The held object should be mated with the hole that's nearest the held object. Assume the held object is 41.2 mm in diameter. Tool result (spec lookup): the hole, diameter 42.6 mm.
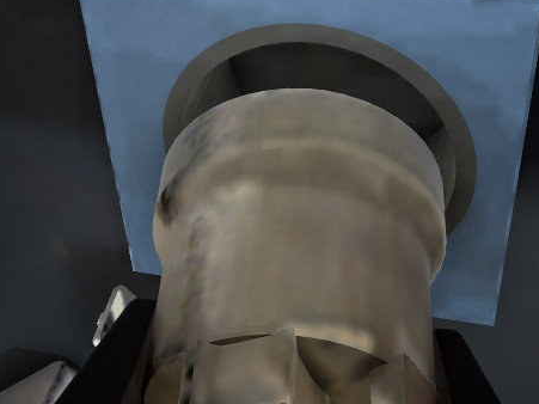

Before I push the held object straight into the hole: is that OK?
Not yet. Tilt the held object's tail end 10 degrees to the left and 2 degrees nearer to the camera, pivoting on its leading end. Move the held object 1 mm to the right. Then guide it straight in.
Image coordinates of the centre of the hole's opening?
(314, 161)
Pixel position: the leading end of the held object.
(301, 191)
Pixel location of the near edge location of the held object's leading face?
(334, 86)
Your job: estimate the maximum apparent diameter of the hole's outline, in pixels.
280
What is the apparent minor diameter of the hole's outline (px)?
211
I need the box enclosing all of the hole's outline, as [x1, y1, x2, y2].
[181, 42, 455, 261]
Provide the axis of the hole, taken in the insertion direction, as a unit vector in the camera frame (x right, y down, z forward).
[0.24, -0.60, 0.76]
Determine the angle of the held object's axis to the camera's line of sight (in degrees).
47
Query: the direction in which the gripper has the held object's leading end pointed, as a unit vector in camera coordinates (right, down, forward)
[0.08, -0.67, 0.74]
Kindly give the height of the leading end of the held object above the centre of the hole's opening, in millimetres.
7
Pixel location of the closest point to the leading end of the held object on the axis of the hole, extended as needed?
(305, 190)
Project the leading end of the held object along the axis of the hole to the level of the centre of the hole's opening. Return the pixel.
(310, 162)
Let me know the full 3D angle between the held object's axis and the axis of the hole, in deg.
10
